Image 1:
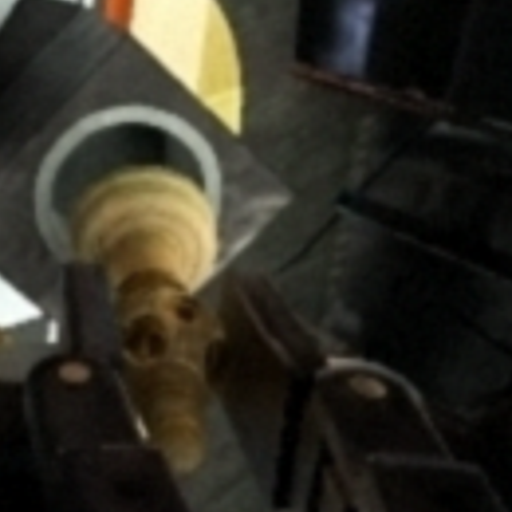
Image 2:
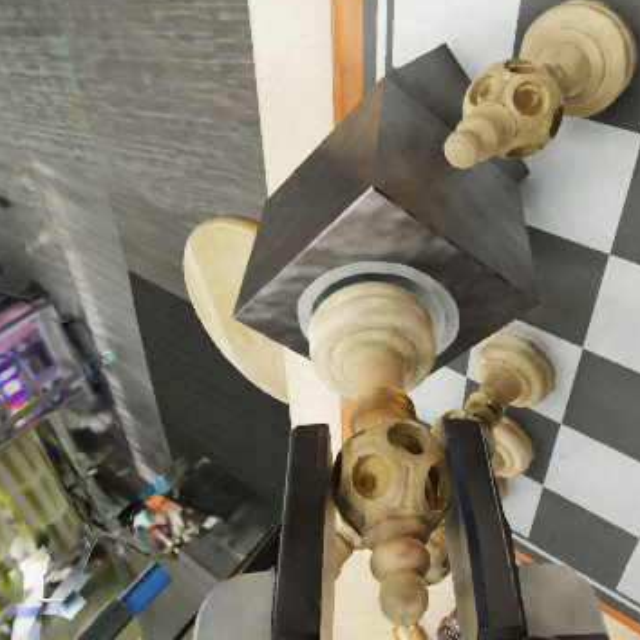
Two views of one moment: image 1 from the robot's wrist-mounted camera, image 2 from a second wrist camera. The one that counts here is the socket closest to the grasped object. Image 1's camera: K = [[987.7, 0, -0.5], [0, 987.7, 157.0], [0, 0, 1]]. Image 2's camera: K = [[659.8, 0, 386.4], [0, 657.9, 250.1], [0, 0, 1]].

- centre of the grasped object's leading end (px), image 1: (141, 226)
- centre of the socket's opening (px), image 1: (129, 198)
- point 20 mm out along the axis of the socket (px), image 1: (152, 229)
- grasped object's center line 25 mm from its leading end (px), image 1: (154, 291)
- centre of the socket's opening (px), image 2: (378, 320)
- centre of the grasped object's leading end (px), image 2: (370, 328)
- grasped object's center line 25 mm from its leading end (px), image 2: (378, 406)
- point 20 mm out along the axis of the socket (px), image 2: (373, 387)
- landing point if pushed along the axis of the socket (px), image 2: (372, 309)
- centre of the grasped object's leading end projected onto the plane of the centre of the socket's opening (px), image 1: (134, 216)

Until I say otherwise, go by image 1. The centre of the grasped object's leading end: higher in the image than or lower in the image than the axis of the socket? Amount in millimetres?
4.1 mm lower

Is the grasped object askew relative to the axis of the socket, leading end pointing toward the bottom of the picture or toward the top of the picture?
up

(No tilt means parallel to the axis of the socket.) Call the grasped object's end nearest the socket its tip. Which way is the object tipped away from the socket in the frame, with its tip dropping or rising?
rising

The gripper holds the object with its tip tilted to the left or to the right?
The tip is tilted to the right.

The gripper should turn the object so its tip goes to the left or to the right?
So the tip goes to the left.

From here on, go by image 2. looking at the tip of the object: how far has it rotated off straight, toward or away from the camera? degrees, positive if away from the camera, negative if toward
+9.9°

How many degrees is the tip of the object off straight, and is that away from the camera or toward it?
9.9°, away from the camera
